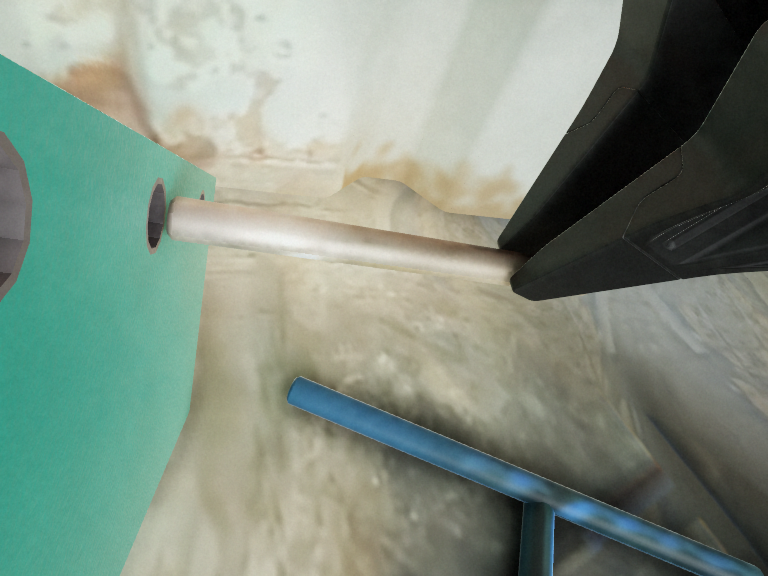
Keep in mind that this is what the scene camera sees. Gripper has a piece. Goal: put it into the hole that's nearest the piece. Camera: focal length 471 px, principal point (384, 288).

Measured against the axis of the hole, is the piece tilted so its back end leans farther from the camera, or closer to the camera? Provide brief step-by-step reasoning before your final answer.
If it were straight, the piece would be seen about 79° from end-on
It's seen about 83° from end-on
Its back end leans 83 - 79 = 4° farther from the camera, so its leading end points closer to the camera
So: farther

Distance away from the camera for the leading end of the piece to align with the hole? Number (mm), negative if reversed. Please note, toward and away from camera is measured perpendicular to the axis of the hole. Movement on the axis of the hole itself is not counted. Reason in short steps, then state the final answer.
Leading end at (169, 217), hole at (156, 216)
Gap along the axis ≈ 1.0 mm
Pushed straight in, it lands at (164, 216)
Its miss has a component of 7.7 px farther from the camera
Scale that way ≈ 1.07 px/mm
Offset = 7.7 / 1.07 = 7.2 mm
So: -7.2

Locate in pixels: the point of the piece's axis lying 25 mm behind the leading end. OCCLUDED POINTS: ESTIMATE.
(282, 234)

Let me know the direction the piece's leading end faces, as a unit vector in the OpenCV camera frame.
[-0.94, -0.12, -0.32]
